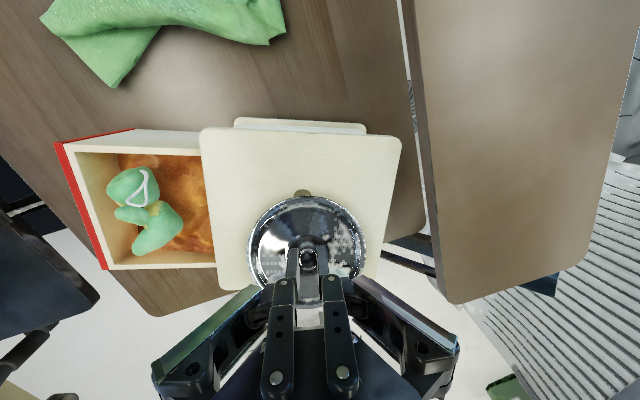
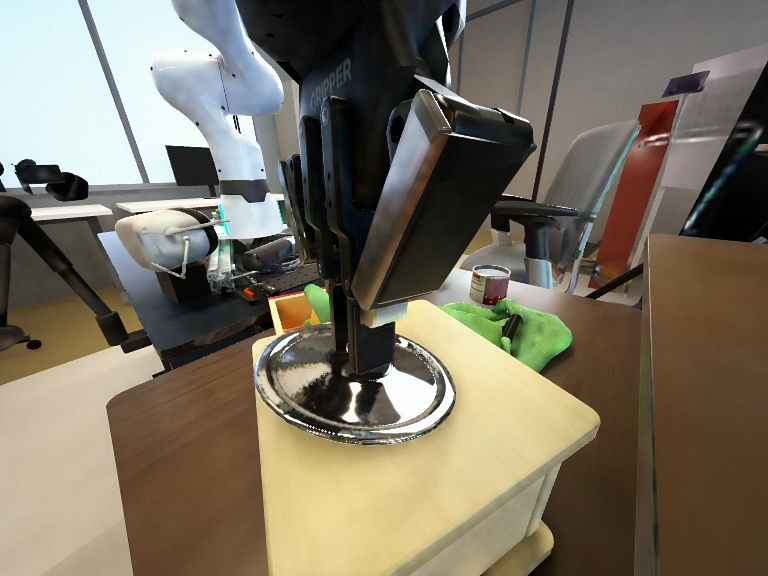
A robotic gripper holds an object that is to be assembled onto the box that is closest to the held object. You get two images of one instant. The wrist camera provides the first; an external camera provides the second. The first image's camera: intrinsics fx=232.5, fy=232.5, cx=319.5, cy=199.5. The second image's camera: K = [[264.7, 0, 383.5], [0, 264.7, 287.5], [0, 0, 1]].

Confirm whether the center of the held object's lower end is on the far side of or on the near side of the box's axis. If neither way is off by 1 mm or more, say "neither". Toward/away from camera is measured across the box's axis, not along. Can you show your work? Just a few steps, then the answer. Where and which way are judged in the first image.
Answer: The first image: leading end at (307, 253), box at (302, 222)
The second image: leading end at (359, 367), box at (393, 371)
Let g be the gap along the axis, d the offset away from the first image's camera, and s the offset to the right in the first image
s ≈ 1.3 mm
In the first image it looks 26.7 mm out along the axis: 0.49 g + 0.87 d - 0.01 s = 26.7
In the second image it looks 1.9 mm out along the axis: 0.76 g - 0.38 d - 0.53 s = 1.9
Solving: g = 14.6 mm, d = 22.5 mm
So: far side
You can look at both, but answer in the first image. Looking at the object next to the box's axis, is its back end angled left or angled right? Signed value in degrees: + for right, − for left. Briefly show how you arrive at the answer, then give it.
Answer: Leading end at (307, 253)
10 mm back along its center line: (307, 258)
If it were straight, that would be at (308, 261)
The difference has a component of 0.1 px left
At about 1.26 px/mm, that's 0.1 / 1.26 = 0.1 mm
Its back end leans asin(0.1 / 10) = 1° that way, so its leading end points right
So: -1
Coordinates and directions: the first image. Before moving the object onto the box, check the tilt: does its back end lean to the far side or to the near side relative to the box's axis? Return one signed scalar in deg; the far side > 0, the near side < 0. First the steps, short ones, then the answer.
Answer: If it were straight, the object would be seen about 37° from end-on
It's seen about 23° from end-on
Its back end leans 37 - 23 = 14° to the near side, so its leading end points to the far side
So: -14
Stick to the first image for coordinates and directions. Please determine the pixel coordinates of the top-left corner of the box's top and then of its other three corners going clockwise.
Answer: (195, 127), (404, 137), (374, 285), (219, 291)
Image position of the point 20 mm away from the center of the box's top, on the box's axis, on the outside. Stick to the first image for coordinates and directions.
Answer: (304, 234)
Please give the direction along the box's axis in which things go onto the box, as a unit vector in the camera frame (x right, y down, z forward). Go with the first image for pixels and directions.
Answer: [-0.11, -0.40, 0.91]
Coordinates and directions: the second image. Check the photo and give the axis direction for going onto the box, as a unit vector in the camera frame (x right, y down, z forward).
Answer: [0.02, 0.92, 0.39]
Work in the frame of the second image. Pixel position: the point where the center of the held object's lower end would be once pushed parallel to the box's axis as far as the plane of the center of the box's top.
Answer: (360, 388)
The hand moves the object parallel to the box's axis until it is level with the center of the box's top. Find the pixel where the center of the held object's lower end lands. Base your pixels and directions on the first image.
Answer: (306, 243)
